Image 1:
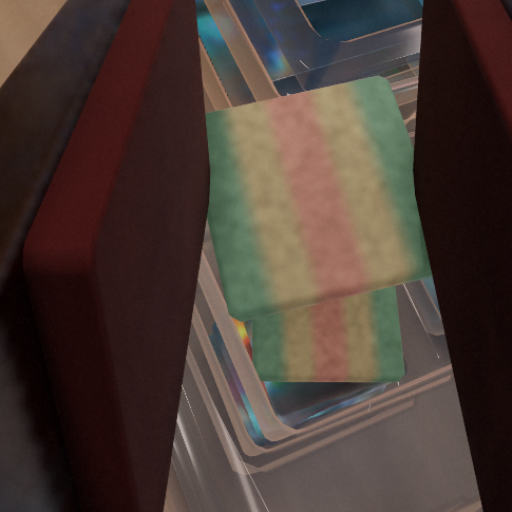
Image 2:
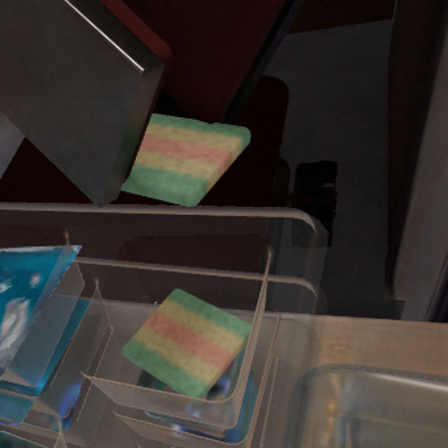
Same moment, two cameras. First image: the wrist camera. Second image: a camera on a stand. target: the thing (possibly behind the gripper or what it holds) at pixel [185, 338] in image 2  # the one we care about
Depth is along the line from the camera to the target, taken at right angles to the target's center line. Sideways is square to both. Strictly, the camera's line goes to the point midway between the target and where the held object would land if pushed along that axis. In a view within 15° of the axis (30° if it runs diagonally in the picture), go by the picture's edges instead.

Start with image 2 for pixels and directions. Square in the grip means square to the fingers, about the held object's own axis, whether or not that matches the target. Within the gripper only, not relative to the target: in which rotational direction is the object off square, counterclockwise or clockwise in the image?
Counterclockwise
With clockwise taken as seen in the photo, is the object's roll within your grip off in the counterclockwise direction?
Yes
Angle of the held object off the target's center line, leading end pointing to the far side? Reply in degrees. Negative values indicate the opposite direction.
-6
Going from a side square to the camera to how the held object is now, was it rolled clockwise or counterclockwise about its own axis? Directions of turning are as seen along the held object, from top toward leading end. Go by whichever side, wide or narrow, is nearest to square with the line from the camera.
clockwise
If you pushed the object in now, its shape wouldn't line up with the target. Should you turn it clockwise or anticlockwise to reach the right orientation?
Turn it clockwise.
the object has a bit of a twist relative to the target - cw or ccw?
ccw
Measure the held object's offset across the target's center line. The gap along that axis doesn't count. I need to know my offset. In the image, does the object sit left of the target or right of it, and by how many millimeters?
Right of it, 5.9 mm
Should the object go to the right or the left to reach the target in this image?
The left
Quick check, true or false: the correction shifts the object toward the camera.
True
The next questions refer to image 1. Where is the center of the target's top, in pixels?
(326, 301)
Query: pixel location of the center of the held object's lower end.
(313, 198)
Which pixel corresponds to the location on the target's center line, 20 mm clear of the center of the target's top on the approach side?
(365, 243)
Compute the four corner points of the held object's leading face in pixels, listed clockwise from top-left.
(187, 130), (384, 87), (453, 274), (232, 326)
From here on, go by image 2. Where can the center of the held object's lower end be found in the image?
(164, 162)
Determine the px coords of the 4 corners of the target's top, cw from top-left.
(175, 285), (256, 324), (195, 400), (118, 350)
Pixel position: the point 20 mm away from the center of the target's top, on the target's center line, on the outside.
(165, 281)
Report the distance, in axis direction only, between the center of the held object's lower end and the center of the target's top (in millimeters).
38.0
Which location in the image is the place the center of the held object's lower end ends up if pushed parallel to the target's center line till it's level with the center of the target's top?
(200, 297)
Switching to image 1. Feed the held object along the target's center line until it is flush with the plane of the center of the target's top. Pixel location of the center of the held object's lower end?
(253, 323)
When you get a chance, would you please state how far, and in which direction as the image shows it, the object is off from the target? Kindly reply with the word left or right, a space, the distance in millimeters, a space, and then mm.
left 7.1 mm
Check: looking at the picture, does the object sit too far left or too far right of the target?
Too far left
